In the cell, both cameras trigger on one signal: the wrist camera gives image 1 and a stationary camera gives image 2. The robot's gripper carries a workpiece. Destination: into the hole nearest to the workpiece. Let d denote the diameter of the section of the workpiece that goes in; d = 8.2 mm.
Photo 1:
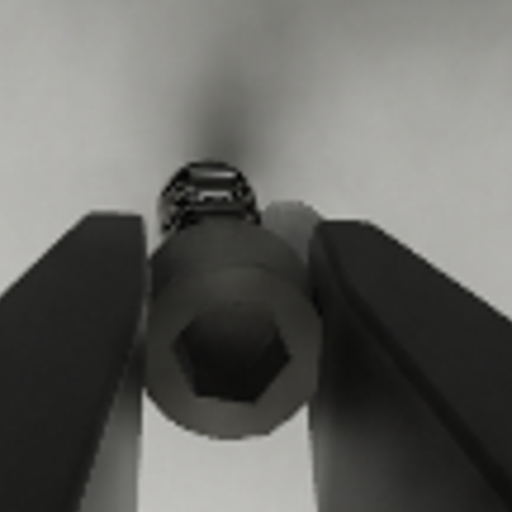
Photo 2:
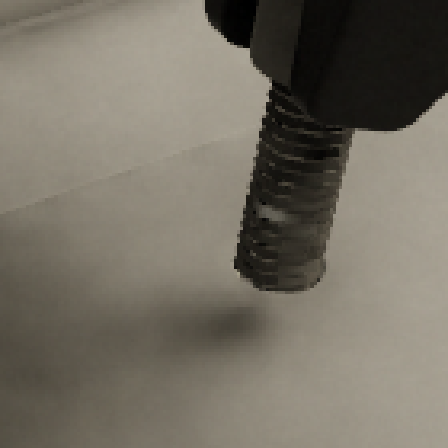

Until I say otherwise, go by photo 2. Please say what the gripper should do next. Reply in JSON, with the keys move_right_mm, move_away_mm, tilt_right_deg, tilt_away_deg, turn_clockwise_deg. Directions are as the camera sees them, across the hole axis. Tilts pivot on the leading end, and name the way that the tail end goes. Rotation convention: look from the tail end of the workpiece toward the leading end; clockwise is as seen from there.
{"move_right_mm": 0.4, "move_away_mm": 8.8, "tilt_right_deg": -9, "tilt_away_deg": -8, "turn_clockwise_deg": 0}
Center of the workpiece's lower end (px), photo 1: (206, 206)
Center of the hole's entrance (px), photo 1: (289, 255)
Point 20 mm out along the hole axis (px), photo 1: (310, 299)
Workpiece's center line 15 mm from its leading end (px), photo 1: (218, 274)
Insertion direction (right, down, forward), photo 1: [0.01, -0.01, 1.00]
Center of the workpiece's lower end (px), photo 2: (275, 272)
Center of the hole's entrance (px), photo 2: (279, 264)
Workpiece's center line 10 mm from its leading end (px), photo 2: (297, 176)
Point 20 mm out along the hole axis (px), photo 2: (287, 86)
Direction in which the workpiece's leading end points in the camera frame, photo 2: [-0.19, 0.82, 0.53]
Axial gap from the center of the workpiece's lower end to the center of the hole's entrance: 5.5 mm
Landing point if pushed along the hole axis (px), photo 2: (273, 318)
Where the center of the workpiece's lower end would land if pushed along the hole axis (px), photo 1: (204, 197)
